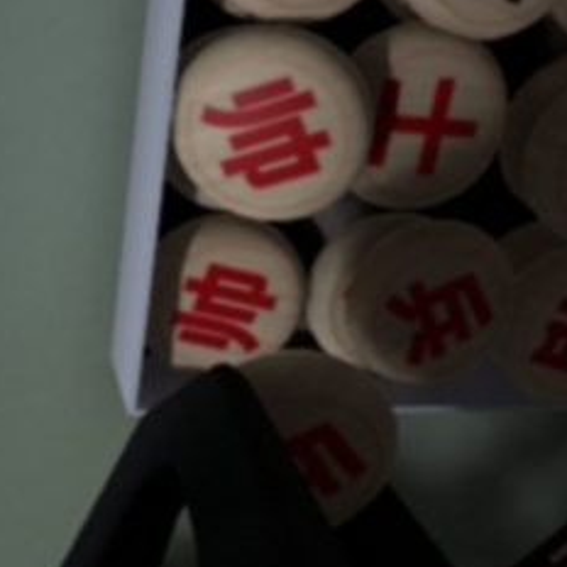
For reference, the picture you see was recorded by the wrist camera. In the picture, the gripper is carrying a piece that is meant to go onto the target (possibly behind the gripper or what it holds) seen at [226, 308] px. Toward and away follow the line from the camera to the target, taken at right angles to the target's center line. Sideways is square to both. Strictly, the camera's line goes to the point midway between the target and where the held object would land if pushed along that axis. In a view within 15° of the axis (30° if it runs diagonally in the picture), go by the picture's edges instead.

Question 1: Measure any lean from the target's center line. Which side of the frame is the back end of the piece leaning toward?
Left
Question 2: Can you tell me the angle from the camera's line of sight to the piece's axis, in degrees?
42 degrees
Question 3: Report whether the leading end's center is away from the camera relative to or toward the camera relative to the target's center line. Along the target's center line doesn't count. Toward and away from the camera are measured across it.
toward
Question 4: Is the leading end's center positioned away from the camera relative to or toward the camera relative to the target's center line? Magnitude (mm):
toward, 2.5 mm
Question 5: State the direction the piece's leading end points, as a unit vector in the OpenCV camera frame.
[-0.11, -0.56, 0.82]
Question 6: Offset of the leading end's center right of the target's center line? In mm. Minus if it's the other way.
-0.2
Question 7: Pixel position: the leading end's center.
(283,424)
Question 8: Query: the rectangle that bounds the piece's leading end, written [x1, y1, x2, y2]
[182, 343, 383, 499]
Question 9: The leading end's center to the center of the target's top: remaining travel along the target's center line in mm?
35.1 mm
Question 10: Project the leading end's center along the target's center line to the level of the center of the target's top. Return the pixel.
(218,296)
